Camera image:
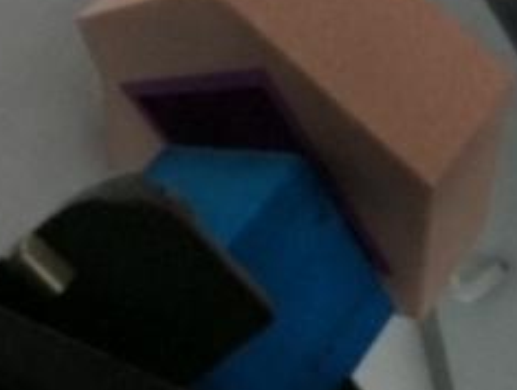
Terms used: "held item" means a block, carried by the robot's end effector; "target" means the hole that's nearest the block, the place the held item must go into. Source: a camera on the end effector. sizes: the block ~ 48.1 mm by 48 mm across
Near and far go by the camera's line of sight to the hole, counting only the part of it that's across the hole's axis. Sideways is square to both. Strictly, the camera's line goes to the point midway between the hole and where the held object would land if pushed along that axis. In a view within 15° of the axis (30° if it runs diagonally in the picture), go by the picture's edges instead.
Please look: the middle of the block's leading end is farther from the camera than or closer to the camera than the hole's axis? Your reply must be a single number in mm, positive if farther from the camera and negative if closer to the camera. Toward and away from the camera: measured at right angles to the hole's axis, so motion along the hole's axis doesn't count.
3.2
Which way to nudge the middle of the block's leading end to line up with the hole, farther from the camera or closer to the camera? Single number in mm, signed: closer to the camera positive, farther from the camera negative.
3.2
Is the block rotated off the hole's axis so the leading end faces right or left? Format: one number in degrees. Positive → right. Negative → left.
-1
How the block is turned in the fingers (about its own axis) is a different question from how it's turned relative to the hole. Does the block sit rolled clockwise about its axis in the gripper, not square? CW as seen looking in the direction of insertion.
yes
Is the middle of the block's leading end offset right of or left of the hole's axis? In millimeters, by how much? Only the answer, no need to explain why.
12.1 mm right
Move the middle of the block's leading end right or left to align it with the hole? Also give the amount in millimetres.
12.1 mm left
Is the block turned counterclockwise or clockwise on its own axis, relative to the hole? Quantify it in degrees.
3° clockwise
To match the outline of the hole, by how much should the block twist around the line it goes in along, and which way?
Anticlockwise, 3°.
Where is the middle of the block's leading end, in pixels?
(280, 224)
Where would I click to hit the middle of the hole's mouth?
(252, 177)
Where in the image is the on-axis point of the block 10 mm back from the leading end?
(255, 256)
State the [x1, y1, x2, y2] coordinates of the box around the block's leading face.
[165, 142, 399, 309]
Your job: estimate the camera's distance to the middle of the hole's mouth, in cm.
17.2 cm
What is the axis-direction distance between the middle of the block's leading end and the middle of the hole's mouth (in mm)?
3.1
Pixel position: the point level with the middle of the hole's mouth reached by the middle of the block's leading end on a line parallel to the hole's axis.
(288, 215)
